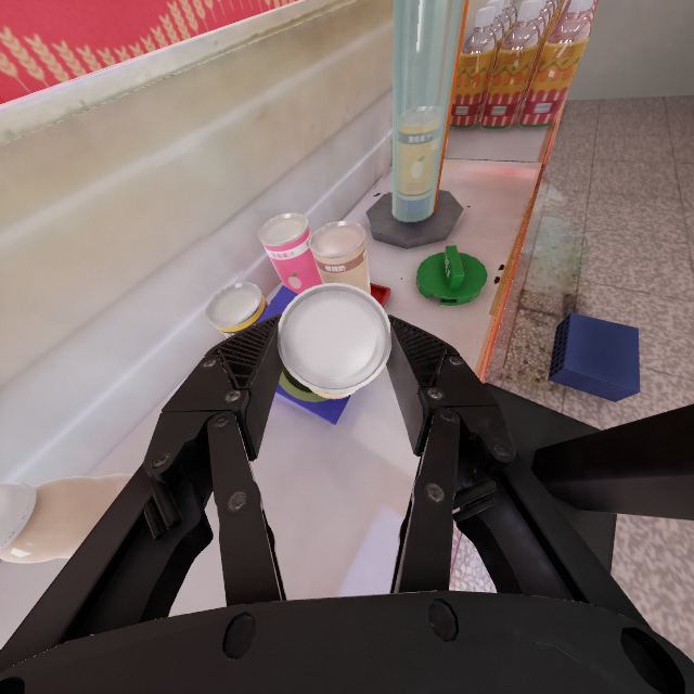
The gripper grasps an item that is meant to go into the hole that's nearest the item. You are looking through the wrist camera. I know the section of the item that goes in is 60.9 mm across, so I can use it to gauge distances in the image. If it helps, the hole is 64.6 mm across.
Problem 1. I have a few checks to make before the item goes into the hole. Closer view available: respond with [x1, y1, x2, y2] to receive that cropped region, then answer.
[230, 250, 420, 440]
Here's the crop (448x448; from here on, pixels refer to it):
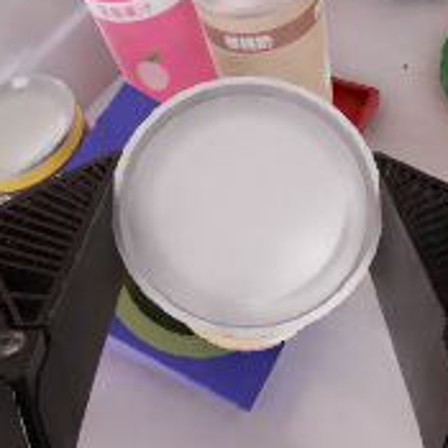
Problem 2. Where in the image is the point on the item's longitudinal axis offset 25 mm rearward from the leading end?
[247, 258]
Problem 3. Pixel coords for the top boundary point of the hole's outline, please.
[205, 173]
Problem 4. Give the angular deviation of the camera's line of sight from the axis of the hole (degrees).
9
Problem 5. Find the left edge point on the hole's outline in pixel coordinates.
[118, 251]
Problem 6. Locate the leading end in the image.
[247, 270]
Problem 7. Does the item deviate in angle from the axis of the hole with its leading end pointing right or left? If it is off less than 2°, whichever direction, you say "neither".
right
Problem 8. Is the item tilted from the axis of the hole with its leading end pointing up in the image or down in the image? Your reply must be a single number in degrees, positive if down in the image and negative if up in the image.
4
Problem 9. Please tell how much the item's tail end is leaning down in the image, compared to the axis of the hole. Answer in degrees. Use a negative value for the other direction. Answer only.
-4
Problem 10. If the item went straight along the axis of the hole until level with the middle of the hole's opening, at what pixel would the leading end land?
[244, 272]
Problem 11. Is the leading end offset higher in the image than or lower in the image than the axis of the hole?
lower
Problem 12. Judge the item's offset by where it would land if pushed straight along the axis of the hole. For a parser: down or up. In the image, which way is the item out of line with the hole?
down
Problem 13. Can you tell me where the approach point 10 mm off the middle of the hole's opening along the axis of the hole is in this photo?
[206, 250]
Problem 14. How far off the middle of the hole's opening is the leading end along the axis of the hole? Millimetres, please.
Can't tell exactly from nearly end-on: probably 0 to 15 mm. A look from the side would settle it.
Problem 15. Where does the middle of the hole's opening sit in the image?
[203, 253]
